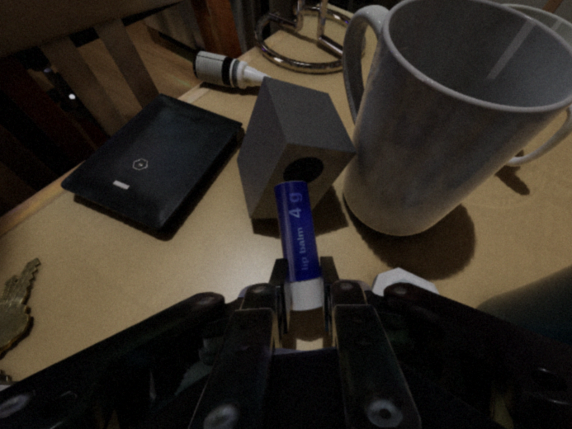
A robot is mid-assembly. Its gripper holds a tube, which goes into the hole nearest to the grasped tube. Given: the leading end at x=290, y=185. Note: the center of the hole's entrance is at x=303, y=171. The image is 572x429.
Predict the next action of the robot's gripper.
Tilt the tube's back end 9.9° right and 19.5° toward the camera, pivoting on its leading end. Move the tube 9.7 mm right and 4.6 mm away from the camera. Then push it straight in.
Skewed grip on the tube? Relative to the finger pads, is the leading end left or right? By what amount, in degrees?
5.6° left
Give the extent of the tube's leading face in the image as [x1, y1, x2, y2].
[273, 180, 307, 190]
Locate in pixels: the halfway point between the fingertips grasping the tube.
x=304, y=274
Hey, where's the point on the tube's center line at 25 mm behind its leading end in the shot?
x=296, y=229
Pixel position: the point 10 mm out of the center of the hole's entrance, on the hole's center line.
x=308, y=185
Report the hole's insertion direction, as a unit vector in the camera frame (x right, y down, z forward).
[-0.28, -0.85, 0.44]
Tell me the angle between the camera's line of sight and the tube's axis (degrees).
75.1
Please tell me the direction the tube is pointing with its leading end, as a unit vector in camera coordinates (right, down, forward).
[-0.15, -0.98, 0.11]
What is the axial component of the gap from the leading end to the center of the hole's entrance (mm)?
9.3
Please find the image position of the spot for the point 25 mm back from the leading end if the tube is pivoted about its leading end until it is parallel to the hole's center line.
x=302, y=223
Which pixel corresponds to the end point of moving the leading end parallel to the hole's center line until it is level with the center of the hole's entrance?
x=286, y=172
